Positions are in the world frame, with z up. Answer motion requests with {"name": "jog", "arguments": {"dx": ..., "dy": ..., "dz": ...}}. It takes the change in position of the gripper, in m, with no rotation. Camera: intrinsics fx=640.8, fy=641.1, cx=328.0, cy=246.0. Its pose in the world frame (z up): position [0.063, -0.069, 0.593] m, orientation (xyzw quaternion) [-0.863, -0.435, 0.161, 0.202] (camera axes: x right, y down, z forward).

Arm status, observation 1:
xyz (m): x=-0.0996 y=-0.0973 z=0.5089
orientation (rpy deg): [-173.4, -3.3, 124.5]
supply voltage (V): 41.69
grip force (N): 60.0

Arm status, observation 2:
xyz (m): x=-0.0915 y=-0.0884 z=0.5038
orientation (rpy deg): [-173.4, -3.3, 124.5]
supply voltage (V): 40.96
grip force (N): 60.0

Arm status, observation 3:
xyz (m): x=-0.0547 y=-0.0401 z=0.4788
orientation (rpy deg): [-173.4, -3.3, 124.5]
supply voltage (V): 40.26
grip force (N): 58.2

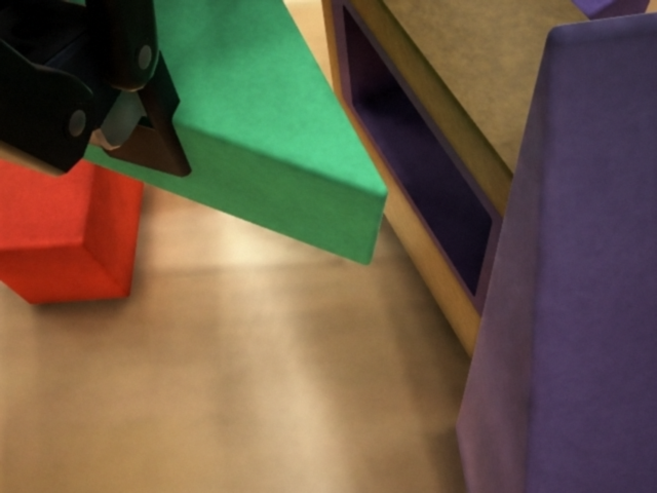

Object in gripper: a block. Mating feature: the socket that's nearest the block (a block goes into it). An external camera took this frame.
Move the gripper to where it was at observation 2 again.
{"name": "jog", "arguments": {"dx": -0.0368, "dy": -0.0483, "dz": 0.0250}}

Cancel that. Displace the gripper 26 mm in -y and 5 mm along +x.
{"name": "jog", "arguments": {"dx": 0.0050, "dy": -0.0260, "dz": 0.0000}}

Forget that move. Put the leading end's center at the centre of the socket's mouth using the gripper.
{"name": "jog", "arguments": {"dx": 0.0106, "dy": 0.0206, "dz": -0.0251}}
